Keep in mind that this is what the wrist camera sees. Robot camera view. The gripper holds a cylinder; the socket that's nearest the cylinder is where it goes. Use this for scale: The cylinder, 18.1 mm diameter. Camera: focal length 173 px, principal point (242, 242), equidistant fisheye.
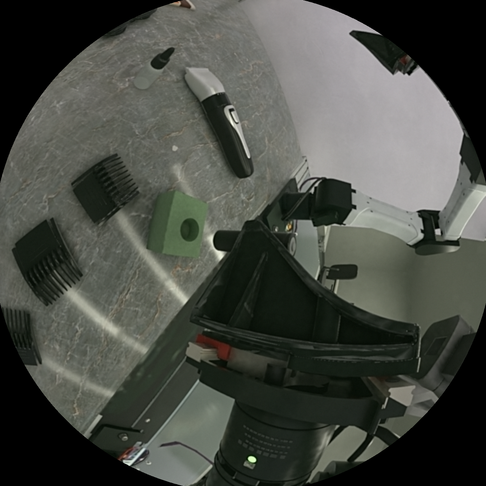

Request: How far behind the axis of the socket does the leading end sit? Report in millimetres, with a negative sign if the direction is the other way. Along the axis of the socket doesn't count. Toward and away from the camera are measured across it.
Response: +16.6

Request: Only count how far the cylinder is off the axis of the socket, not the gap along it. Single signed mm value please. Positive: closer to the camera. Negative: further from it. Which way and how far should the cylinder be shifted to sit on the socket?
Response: 16.6

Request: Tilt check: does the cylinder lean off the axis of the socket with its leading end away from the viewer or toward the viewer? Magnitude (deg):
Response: 1.2 degrees toward
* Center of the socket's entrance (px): (190, 229)
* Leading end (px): (219, 240)
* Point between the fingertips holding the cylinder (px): (269, 228)
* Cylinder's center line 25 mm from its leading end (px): (243, 242)
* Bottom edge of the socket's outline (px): (189, 241)
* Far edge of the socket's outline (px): (199, 230)
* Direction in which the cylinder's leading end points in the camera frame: [-0.82, -0.07, 0.56]
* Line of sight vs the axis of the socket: 36.6 degrees
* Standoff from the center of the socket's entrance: 20.9 mm
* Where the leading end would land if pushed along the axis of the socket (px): (203, 238)
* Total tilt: 1.3 degrees
